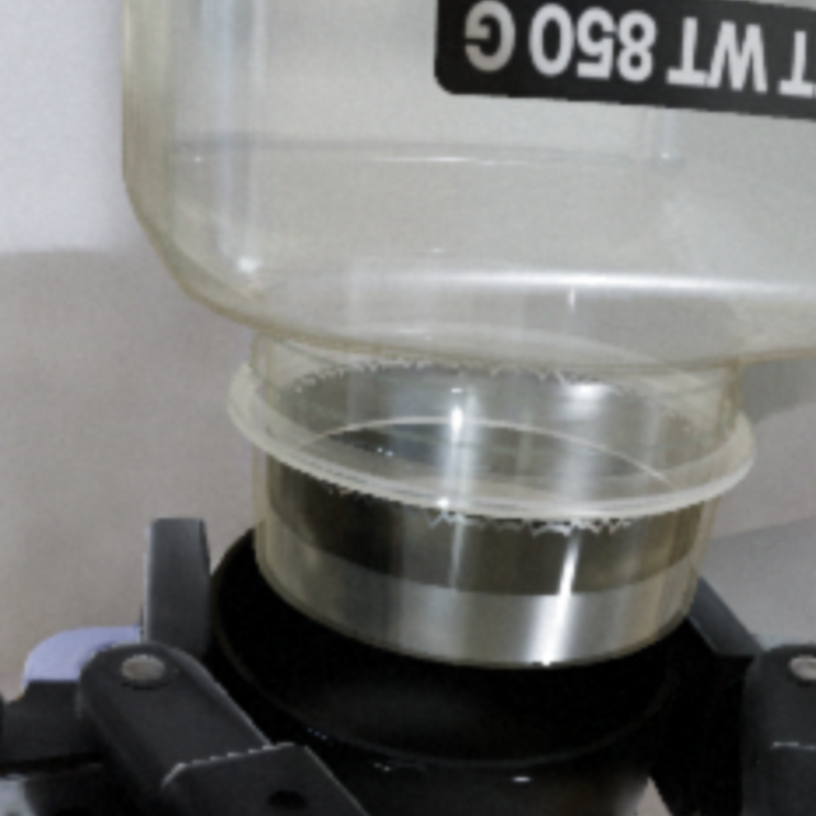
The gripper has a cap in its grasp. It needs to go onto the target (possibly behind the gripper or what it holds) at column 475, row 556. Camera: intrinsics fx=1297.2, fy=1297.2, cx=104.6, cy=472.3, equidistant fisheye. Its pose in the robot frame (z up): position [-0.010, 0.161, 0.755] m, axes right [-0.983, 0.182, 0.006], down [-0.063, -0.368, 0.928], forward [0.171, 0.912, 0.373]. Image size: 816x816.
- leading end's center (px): (447, 608)
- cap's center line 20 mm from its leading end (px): (422, 744)
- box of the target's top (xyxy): [254, 473, 691, 670]
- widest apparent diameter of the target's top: 440 px
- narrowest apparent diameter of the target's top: 190 px
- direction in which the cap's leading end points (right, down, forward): [0.00, -0.88, -0.48]
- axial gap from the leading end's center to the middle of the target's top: 7 mm
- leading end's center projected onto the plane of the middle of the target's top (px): (453, 553)
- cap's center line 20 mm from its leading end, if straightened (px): (427, 757)

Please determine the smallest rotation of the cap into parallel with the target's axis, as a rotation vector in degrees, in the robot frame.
[7, -2, 0]

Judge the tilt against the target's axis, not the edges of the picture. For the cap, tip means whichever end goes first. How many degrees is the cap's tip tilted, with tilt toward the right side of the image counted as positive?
2°

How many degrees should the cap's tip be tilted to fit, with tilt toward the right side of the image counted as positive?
-2°

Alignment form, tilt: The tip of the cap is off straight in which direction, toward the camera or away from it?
The tip is off straight by 7° toward the camera.

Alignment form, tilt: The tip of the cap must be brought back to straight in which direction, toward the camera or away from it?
The tip must be brought back 7° away from the camera.

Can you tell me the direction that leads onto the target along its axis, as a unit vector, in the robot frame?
[0.00, 0.00, -1.00]

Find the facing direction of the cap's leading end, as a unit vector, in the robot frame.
[-0.03, -0.12, -0.99]

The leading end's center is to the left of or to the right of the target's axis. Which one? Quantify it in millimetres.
left, 2 mm

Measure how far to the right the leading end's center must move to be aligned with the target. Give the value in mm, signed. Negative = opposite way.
2

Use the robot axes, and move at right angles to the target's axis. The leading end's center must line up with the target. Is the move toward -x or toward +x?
-x
